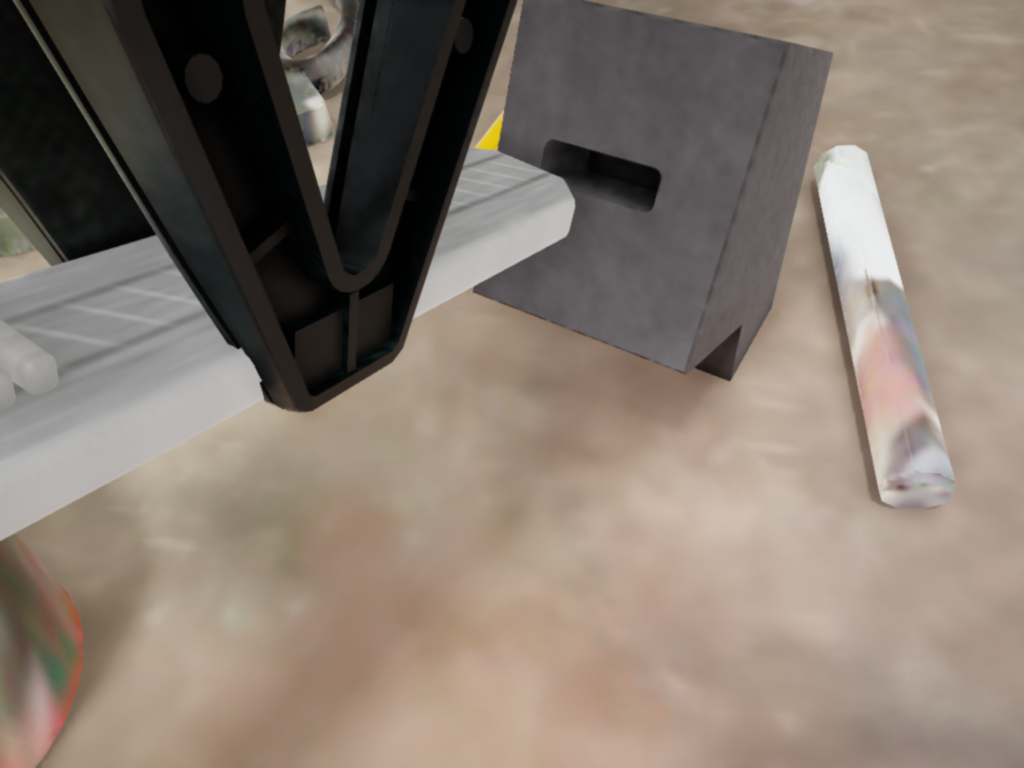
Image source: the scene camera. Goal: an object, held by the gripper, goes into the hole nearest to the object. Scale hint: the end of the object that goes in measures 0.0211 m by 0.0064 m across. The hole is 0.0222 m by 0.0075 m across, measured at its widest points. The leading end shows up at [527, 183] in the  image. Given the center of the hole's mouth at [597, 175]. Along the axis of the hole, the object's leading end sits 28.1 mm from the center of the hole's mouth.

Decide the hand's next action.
Tilt the object's rear end 6.0° up in the image and 4.8° towards the camera, pivoting on its leading end. Turn it 5.0° counterclockwise, as seen from its rear end. Move the object 1 mm down in the image and 2 mm away from the camera. Then slide it straight in.
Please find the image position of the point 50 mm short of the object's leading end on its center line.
[249, 294]
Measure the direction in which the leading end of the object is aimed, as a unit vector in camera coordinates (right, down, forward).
[0.54, -0.40, 0.74]
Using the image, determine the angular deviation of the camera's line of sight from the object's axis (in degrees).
34.5°
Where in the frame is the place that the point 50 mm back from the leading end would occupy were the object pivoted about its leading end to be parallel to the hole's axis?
[261, 234]
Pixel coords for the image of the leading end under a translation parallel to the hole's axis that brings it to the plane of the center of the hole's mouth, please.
[606, 168]
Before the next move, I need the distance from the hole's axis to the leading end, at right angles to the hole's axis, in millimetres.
2 mm
